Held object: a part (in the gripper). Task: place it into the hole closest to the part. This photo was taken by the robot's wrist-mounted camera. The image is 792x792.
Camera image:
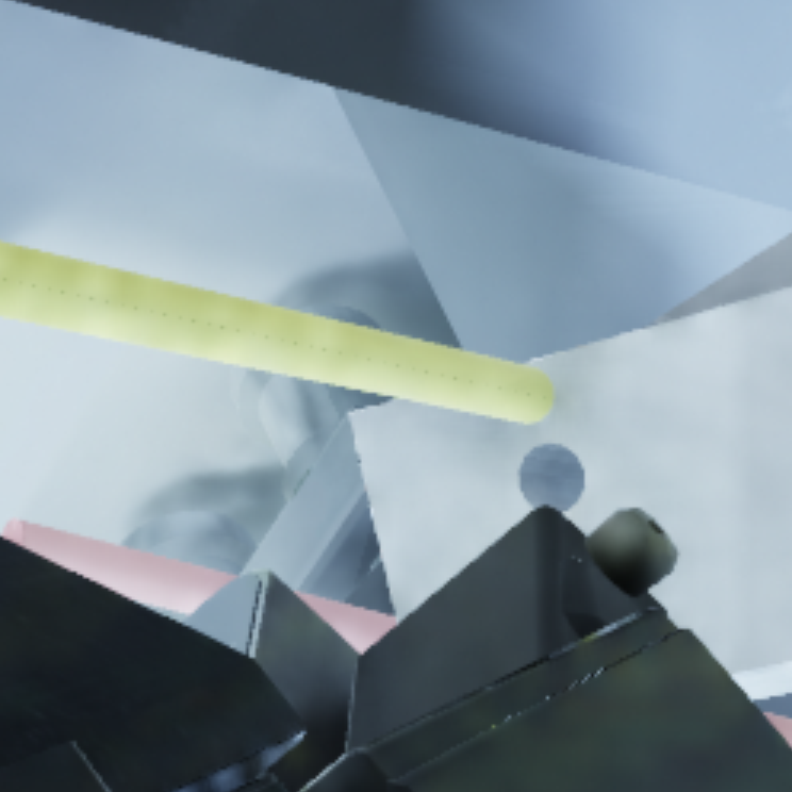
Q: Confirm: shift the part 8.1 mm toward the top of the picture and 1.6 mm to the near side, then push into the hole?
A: No. That move goes the wrong way. Move the part 8.1 mm toward the bottom of the picture and 1.6 mm to the near side. Then slide it straight in.

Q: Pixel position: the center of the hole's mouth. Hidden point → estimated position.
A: (551, 478)

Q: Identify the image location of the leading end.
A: (527, 394)

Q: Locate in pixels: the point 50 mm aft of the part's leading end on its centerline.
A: (279, 340)

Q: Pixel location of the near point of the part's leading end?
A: (554, 398)

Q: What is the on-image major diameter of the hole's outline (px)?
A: 71 px

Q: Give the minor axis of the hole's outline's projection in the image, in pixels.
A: 66 px

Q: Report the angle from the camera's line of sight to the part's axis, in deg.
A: 26°

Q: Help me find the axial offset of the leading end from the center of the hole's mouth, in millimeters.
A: 4.4 mm

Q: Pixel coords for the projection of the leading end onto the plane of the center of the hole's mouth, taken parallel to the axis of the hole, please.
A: (545, 397)

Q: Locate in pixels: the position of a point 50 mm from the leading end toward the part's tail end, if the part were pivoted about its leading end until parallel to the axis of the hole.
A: (281, 350)
